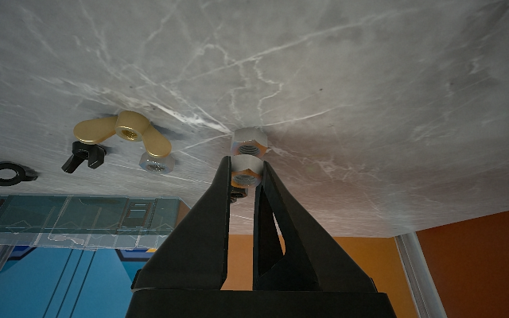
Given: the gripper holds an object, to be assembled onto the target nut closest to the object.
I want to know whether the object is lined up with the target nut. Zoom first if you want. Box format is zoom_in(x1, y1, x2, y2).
zoom_in(200, 100, 300, 200)
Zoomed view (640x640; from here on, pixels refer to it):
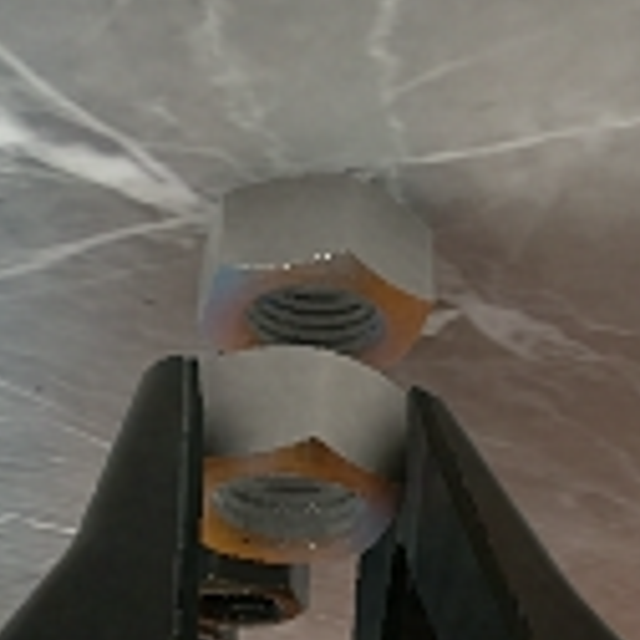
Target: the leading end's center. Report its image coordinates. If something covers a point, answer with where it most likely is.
[290, 408]
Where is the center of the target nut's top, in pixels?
[312, 328]
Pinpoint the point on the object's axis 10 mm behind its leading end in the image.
[285, 495]
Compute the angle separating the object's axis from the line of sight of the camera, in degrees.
59°
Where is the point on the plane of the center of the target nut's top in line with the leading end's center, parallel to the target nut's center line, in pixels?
[294, 315]
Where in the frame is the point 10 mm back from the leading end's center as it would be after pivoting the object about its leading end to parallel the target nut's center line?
[286, 498]
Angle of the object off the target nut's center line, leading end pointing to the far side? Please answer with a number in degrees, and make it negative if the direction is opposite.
4
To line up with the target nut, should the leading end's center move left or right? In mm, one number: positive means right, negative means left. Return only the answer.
2.0
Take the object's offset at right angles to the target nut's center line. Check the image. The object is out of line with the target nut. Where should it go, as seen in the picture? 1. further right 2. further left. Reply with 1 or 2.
1
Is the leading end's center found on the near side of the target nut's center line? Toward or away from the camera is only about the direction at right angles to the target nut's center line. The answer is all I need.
Yes
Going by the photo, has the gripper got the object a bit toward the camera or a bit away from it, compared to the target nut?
A bit toward the camera, 2.4 mm.
